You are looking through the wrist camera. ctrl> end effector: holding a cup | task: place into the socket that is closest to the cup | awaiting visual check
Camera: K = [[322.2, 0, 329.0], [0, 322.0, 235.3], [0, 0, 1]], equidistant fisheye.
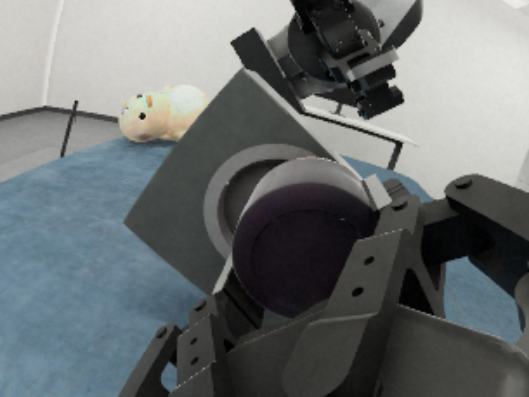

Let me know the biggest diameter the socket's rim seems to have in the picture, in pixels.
120 px
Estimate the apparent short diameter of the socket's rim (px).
110 px
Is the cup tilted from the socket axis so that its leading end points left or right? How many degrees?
0°
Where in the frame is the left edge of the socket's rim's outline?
[217, 207]
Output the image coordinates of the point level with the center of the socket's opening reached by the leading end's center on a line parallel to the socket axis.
[312, 210]
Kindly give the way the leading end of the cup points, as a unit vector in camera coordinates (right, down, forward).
[-0.03, -0.43, 0.90]
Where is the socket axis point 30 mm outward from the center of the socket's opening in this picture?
[267, 245]
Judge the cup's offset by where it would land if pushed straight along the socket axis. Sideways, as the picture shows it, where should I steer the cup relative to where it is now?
Further left
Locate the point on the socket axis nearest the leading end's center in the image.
[273, 225]
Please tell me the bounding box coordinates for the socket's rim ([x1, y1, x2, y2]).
[217, 158, 337, 269]
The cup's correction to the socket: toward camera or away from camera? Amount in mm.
Away from camera, 7.6 mm.
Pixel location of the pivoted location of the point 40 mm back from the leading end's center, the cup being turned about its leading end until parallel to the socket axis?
[309, 260]
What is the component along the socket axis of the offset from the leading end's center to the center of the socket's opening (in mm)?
9.4 mm
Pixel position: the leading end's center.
[311, 217]
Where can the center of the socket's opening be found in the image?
[275, 218]
